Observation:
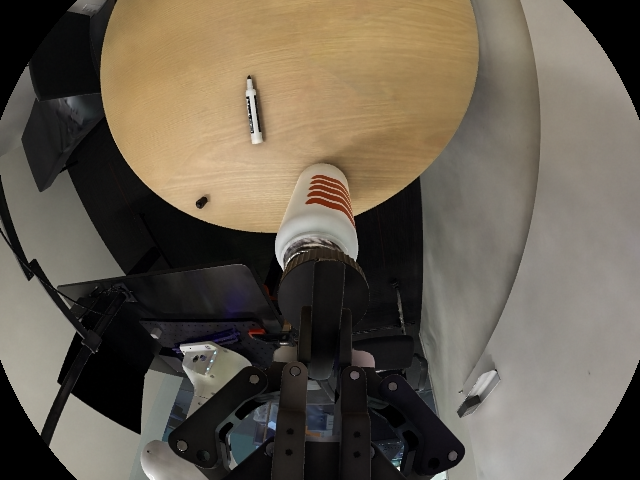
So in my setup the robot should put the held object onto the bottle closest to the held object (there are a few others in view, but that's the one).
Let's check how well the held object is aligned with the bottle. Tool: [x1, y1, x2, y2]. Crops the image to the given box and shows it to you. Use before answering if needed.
[220, 160, 450, 390]
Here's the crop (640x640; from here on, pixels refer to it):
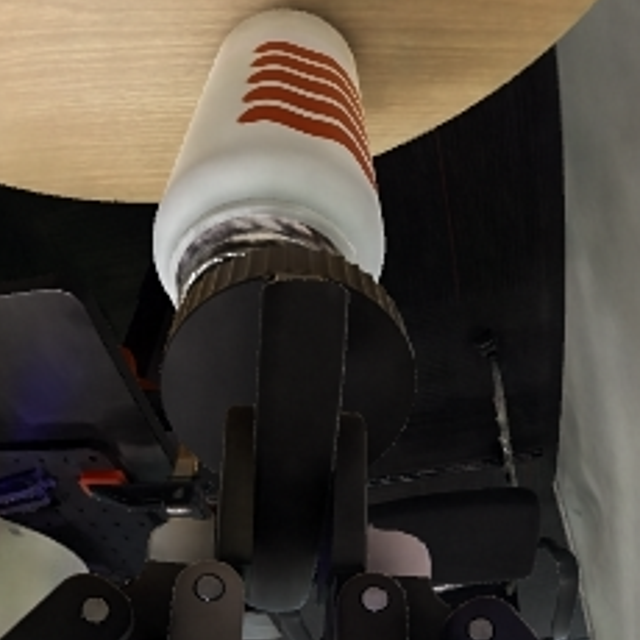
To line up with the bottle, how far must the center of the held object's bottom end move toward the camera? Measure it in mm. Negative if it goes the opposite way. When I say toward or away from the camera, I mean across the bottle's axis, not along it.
-14.5
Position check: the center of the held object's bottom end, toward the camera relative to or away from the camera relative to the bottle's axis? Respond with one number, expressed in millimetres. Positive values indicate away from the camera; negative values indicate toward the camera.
-14.5
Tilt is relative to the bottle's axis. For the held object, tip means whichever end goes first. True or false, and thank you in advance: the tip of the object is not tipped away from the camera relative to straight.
False
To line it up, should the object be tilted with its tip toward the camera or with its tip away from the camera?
Tilt it 17° with its tip toward the camera.
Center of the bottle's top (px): [261, 318]
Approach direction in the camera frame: [0.05, -0.55, 0.83]
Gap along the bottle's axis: 32.3 mm
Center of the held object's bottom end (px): [288, 357]
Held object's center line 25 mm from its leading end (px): [288, 403]
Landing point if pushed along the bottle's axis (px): [291, 287]
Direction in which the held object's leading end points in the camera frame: [0.01, -0.28, 0.96]
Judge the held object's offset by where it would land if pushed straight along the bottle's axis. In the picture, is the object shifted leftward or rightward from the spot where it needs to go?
It's shifted rightward.
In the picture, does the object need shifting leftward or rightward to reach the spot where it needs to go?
It needs shifting leftward.
